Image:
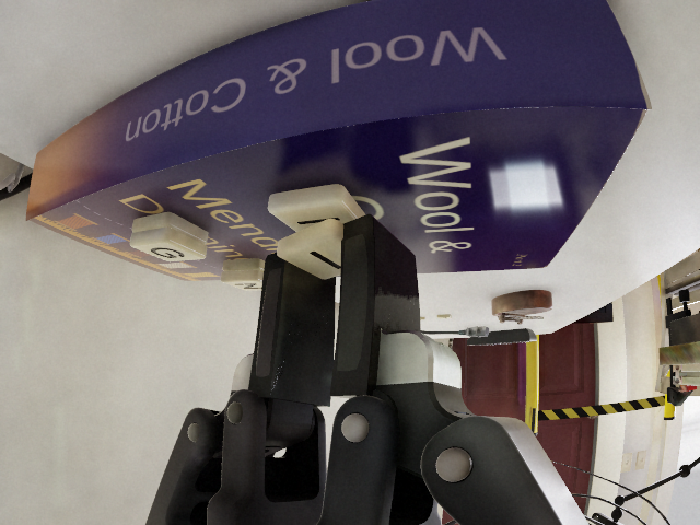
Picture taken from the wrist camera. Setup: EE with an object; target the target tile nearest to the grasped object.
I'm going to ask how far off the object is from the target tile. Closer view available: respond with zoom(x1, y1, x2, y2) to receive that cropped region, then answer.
zoom(240, 120, 460, 340)
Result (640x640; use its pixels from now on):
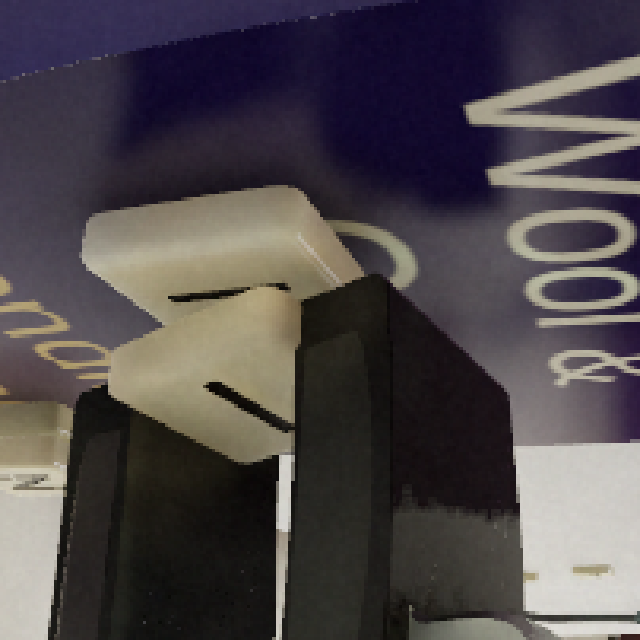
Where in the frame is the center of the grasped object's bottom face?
(255, 363)
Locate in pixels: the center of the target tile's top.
(228, 294)
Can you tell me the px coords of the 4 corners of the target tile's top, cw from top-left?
(70, 263), (293, 232), (371, 324), (178, 342)
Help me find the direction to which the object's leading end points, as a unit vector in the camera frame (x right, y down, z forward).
[0.02, -0.89, 0.45]
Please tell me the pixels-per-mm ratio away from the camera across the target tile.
4.5
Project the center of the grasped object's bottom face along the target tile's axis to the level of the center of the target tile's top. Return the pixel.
(258, 321)
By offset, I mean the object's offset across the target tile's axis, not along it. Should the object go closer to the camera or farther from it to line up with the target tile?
Closer
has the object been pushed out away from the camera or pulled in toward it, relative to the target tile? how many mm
pushed out away from the camera, 6 mm
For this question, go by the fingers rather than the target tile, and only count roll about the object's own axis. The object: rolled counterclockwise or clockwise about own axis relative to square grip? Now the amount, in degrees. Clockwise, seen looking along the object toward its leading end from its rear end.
1.2 degrees counterclockwise
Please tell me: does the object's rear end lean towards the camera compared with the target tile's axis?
Yes
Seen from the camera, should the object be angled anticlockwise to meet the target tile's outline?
No
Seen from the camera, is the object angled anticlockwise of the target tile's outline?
Yes
